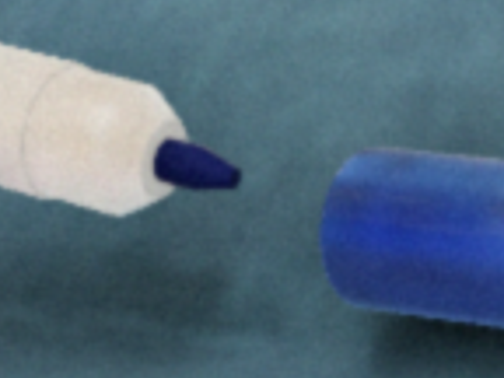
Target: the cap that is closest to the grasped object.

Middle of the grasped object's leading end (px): (235, 178)
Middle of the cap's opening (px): (368, 227)
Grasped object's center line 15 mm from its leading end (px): (106, 143)
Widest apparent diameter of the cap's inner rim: 146 px
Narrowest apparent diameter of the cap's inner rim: 88 px
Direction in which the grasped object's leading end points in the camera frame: [0.87, 0.25, -0.42]
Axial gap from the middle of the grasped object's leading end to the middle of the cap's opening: 0.0113 m
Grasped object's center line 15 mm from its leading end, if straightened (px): (126, 167)
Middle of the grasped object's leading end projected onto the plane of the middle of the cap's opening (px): (328, 188)
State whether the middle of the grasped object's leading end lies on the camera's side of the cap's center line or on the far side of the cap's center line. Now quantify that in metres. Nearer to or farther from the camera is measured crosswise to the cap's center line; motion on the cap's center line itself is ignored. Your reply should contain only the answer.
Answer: 0.0067 m to the camera's side
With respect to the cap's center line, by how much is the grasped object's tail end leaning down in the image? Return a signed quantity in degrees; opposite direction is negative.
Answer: -8
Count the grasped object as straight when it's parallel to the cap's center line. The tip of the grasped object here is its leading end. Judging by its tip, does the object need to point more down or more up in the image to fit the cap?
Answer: up
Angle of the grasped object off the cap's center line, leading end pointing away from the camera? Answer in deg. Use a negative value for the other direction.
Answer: 14
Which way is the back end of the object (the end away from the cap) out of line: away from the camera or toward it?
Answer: Toward it
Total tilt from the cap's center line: 16°
